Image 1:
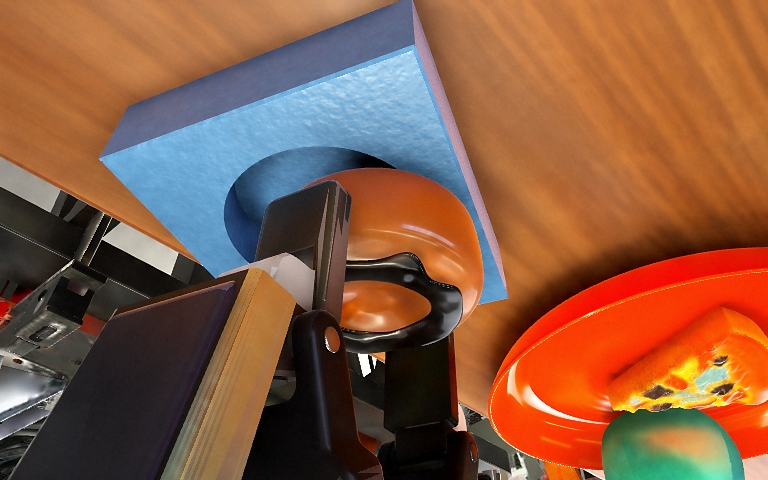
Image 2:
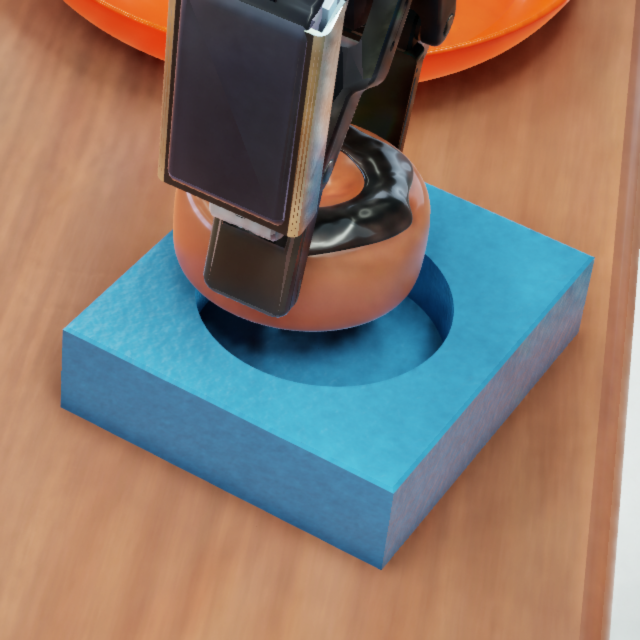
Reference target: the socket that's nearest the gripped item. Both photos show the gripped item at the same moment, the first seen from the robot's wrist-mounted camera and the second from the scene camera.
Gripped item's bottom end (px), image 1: x=373, y=237
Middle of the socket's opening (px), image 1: x=328, y=229
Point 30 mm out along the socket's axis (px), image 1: x=320, y=312
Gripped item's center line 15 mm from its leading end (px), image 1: x=374, y=278
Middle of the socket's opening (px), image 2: x=324, y=297
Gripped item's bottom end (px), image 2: x=296, y=258
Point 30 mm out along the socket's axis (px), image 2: x=337, y=198
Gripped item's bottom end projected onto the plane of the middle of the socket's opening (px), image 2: x=295, y=263
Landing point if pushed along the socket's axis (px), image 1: x=373, y=232
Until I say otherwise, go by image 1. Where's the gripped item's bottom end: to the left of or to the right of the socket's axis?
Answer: Right
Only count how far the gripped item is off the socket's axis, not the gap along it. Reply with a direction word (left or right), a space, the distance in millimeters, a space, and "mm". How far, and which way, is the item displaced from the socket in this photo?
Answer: right 13.5 mm
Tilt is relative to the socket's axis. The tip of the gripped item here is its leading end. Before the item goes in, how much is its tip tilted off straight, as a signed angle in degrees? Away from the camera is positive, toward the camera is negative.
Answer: -3°
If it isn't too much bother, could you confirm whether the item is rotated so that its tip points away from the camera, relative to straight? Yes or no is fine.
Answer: No
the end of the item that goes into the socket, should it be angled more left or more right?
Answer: right
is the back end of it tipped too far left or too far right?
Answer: right
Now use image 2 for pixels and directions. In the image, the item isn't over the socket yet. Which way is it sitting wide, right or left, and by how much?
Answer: Left, 7.9 mm
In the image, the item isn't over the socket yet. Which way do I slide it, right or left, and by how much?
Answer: Right, 7.9 mm
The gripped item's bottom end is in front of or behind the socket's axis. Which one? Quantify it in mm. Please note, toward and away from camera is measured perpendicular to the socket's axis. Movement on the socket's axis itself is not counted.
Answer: 10.9 mm behind
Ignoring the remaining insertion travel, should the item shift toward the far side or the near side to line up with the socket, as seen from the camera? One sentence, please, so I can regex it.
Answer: It should shift toward the near side.
